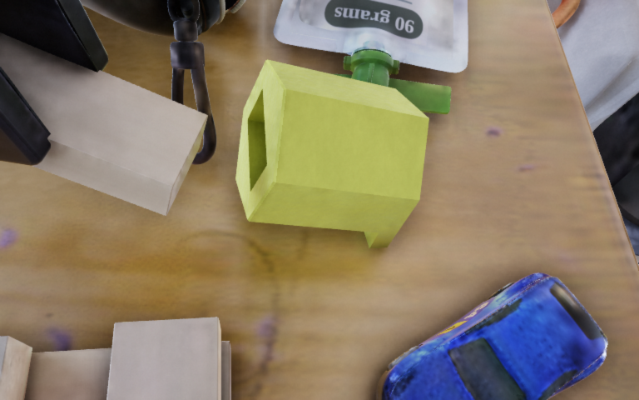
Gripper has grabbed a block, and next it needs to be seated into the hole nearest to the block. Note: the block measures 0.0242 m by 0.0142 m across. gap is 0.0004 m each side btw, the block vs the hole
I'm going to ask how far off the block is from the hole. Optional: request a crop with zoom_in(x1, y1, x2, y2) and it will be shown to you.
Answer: zoom_in(0, 10, 360, 370)
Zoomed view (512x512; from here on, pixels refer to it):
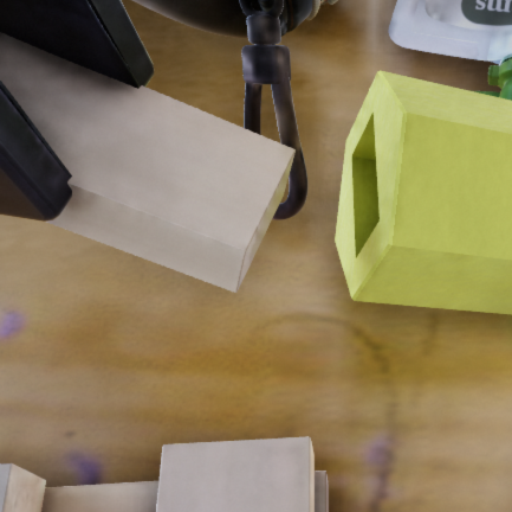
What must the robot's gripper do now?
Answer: Tilt the block's rear end 14° toward the bottom of the picture and 14° nearer to the camera, pivoting on its leading end. Twist it 3° clockwise, as seen from its rear end. Shift the block 9.1 mm toward the top of the picture and 6.2 mm further from the camera. Then slide it straight in.
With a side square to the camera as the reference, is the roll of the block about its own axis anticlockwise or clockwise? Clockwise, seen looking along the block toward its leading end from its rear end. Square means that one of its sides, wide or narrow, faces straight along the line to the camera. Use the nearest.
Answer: anticlockwise
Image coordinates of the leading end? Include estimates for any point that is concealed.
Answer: (266, 220)
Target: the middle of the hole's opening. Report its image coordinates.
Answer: (364, 185)
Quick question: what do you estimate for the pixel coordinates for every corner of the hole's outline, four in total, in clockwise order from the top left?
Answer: (373, 111), (379, 220), (355, 259), (351, 156)
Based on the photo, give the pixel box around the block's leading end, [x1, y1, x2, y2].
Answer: [236, 149, 296, 294]
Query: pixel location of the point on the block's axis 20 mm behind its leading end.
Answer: (156, 176)
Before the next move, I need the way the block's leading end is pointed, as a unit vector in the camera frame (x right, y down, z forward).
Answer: [0.91, 0.37, 0.18]
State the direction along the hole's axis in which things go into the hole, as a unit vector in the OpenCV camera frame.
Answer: [0.91, 0.10, 0.40]
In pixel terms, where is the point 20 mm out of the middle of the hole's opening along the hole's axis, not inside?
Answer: (260, 169)
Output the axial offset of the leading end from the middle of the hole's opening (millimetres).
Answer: 18.6
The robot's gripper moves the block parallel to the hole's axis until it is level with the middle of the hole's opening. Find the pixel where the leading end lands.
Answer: (366, 233)
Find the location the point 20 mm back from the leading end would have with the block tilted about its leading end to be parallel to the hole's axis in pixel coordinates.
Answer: (144, 205)
